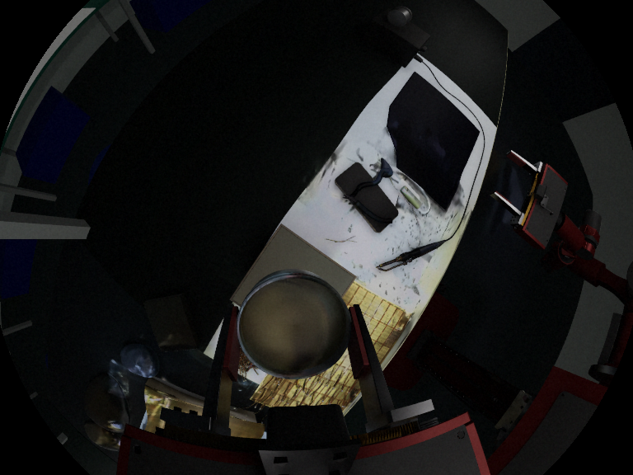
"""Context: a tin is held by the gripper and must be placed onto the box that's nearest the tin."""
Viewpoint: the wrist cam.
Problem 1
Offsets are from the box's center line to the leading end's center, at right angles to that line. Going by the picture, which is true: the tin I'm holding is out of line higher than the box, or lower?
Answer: higher

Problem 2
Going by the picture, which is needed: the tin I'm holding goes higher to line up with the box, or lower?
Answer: lower

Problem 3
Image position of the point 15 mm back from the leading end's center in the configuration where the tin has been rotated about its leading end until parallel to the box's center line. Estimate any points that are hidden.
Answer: (294, 324)

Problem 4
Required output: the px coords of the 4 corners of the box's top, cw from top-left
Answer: (281, 222), (357, 276), (306, 347), (229, 299)

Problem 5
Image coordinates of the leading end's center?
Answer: (292, 316)

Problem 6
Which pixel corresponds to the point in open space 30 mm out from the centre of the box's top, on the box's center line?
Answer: (294, 294)

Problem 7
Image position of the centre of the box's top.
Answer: (293, 289)

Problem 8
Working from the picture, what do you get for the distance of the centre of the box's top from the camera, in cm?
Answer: 32.5 cm

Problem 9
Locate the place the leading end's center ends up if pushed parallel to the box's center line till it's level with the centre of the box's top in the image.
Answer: (287, 278)

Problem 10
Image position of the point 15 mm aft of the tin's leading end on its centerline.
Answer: (293, 324)

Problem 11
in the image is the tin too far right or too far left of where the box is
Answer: too far left
